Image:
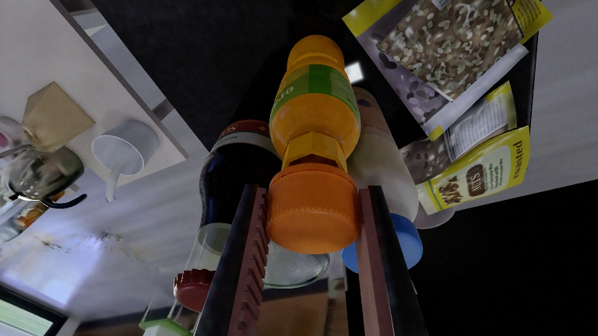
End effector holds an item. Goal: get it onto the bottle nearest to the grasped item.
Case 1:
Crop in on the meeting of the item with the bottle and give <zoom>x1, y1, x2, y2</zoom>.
<zoom>220, 150, 360, 290</zoom>
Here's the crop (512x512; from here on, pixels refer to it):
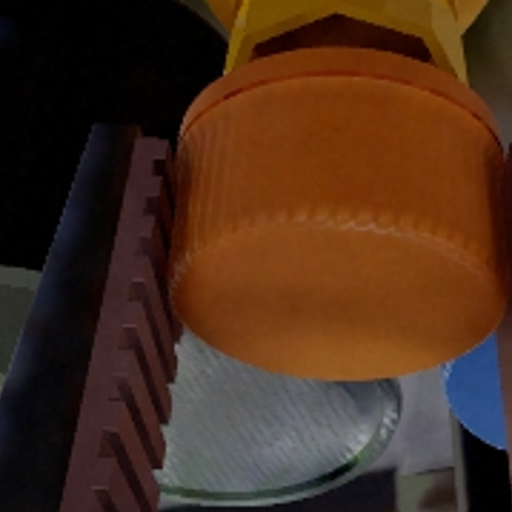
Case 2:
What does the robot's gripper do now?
Tilt the item's rear end 10° towards the camera, pivoting on its leading end. Then push it straight on.
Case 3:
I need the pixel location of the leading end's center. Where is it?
(338, 155)
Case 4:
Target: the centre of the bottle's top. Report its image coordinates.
(342, 104)
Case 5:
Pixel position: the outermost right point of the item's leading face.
(501, 159)
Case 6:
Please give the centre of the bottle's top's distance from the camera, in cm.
10.0 cm
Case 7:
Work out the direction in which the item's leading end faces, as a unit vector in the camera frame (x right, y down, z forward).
[0.05, -0.74, 0.67]
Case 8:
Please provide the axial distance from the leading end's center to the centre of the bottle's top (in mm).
8 mm
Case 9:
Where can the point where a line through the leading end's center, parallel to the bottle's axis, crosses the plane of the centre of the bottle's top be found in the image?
(340, 105)
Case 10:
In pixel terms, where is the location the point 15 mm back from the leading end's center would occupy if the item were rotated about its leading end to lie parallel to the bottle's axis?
(336, 272)
